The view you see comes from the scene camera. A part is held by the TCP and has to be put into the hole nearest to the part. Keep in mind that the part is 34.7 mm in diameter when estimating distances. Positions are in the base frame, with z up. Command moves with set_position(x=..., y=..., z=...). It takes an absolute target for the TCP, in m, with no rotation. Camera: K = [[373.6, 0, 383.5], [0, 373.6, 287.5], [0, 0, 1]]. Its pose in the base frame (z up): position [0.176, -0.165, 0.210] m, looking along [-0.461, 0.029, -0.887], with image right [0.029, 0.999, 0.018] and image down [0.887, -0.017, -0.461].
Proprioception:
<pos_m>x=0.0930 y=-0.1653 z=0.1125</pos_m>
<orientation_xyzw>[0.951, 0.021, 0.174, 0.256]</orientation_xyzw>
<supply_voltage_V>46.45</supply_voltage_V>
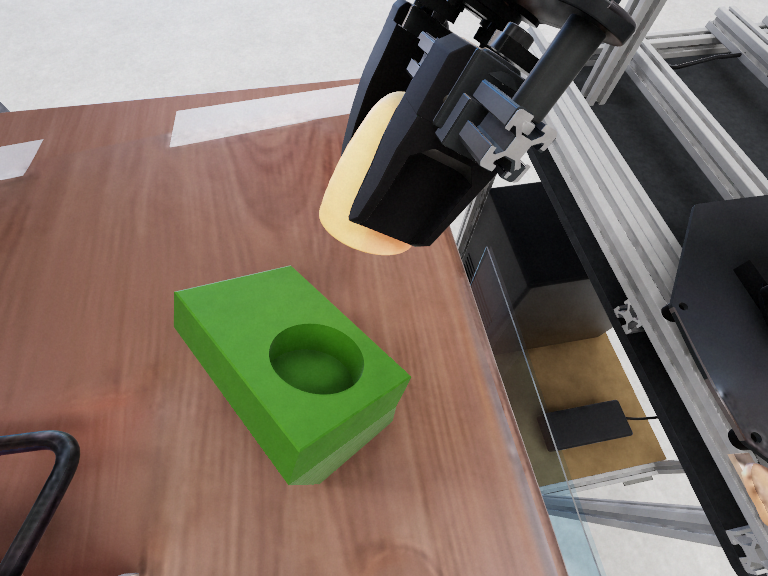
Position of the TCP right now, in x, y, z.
x=0.0930 y=-0.1653 z=0.1125

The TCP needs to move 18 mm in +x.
set_position(x=0.1110, y=-0.1653, z=0.1125)

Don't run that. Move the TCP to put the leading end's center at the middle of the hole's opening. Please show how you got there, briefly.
Now at x=0.0930 y=-0.1653 z=0.1125
Move by x=0.0368 y=-0.0198 z=-0.0324
x: 0.0930 + 0.0368 = 0.1298
y: -0.1653 - 0.0198 = -0.1851
z: 0.1125 - 0.0324 = 0.0801
Answer: set_position(x=0.1298, y=-0.1851, z=0.0801)

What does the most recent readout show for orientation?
[0.951, 0.021, 0.174, 0.256]
